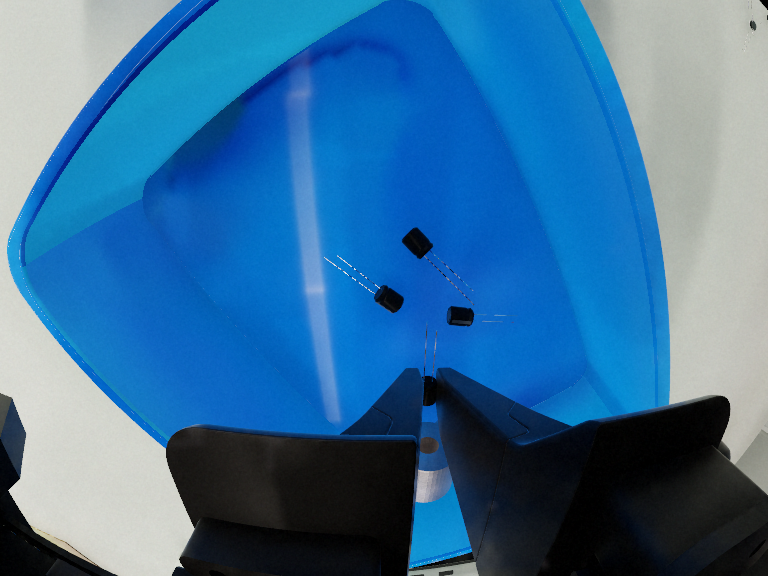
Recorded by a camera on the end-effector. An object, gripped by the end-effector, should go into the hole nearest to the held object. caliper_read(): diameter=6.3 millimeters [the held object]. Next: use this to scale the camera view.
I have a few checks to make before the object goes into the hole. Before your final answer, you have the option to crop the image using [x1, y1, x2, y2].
[330, 300, 520, 490]
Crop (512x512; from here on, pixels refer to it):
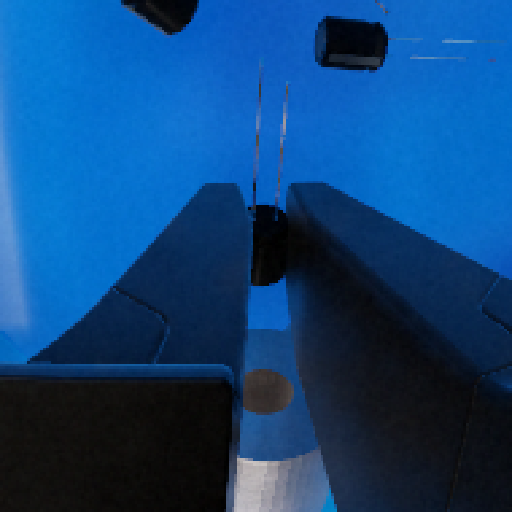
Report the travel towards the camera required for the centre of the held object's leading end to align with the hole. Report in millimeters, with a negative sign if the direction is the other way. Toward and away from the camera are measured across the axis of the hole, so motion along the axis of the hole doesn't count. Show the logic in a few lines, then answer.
Leading end at (259, 269), hole at (264, 391)
Gap along the axis ≈ 16.0 mm
Pushed straight in, it lands at (249, 357)
Its miss has a component of 32.2 px farther from the camera
Scale that way ≈ 6.14 px/mm
Offset = 32.2 / 6.14 = 5.2 mm
Answer: +5.2
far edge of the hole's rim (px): (266, 369)
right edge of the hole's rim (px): (293, 394)
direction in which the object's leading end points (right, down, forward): [0.00, 0.89, 0.46]
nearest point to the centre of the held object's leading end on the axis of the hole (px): (275, 304)
